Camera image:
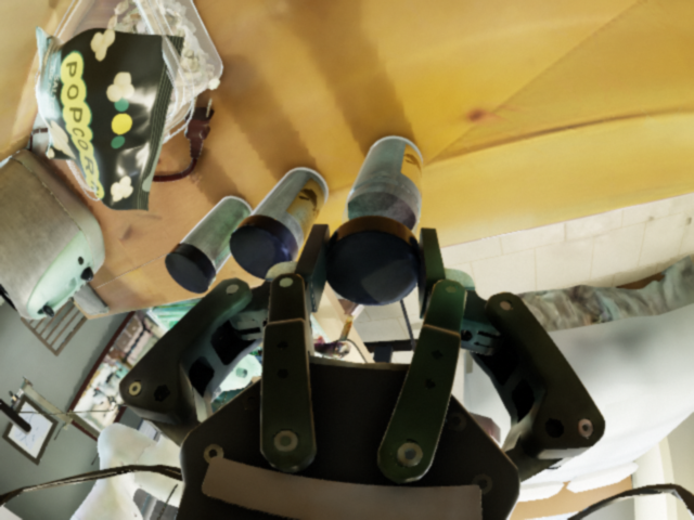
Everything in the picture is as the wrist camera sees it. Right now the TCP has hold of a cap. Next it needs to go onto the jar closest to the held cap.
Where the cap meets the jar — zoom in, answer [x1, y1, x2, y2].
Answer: [280, 150, 460, 330]
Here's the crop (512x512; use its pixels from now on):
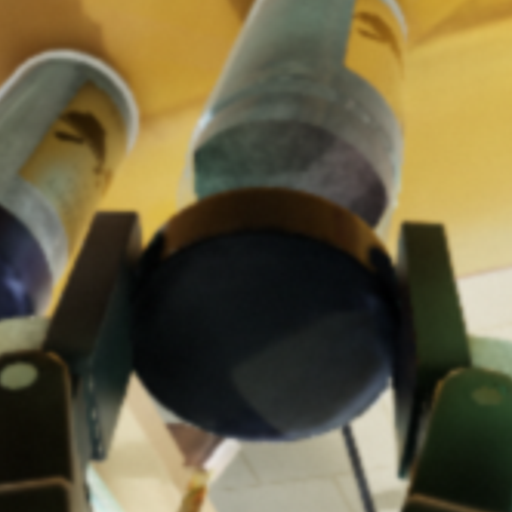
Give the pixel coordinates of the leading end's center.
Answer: [266, 299]
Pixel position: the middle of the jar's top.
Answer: [288, 190]
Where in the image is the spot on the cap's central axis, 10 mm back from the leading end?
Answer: [264, 337]
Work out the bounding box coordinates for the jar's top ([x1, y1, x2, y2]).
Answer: [192, 103, 386, 268]
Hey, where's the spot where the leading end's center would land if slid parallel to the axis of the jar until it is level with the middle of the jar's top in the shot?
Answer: [287, 213]
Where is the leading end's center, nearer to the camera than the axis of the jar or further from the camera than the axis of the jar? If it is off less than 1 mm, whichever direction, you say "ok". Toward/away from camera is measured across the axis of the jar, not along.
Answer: further
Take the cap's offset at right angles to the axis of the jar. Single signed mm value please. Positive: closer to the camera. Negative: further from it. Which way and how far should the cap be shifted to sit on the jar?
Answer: 5.2
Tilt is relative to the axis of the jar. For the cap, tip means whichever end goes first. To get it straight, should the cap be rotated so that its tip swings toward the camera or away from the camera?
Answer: Toward the camera
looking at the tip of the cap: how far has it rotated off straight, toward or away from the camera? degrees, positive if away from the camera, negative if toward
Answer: +2°
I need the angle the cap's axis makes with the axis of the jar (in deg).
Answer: 7°
